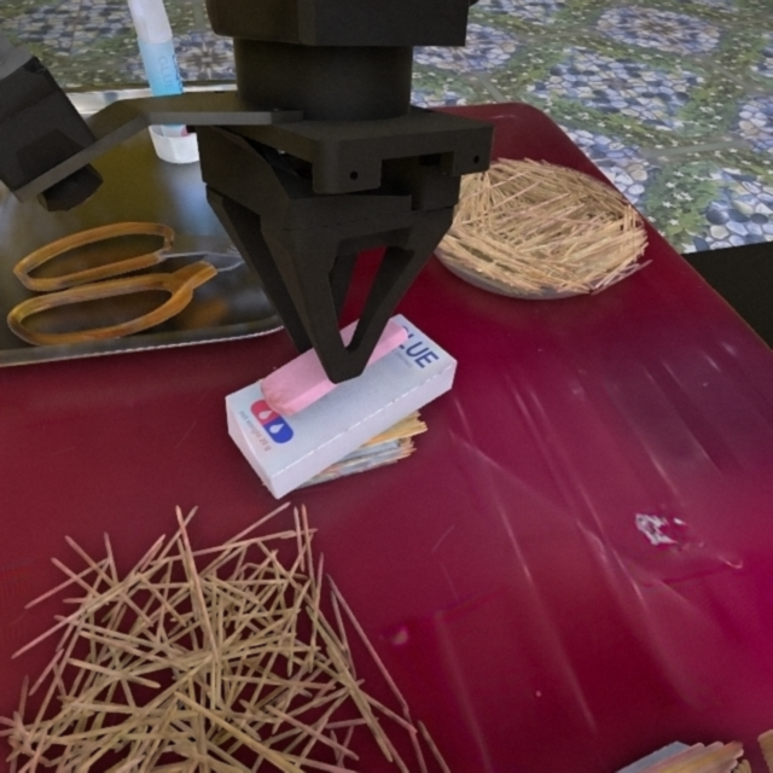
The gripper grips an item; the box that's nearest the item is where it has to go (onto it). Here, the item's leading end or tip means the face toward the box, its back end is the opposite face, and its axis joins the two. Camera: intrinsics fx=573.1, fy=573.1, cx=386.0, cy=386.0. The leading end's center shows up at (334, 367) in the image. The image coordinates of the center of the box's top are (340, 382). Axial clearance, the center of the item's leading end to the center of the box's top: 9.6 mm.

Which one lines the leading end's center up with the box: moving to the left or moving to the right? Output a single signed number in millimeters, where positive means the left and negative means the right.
-2.2

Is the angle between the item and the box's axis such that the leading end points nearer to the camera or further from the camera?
nearer

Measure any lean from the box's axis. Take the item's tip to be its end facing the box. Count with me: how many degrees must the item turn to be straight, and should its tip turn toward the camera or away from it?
8 degrees, away from the camera.

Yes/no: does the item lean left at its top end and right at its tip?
yes

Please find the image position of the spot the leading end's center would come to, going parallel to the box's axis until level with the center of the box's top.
(335, 381)

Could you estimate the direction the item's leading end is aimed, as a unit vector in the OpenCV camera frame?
[0.20, 0.71, 0.68]

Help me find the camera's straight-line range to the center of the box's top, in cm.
25.8 cm
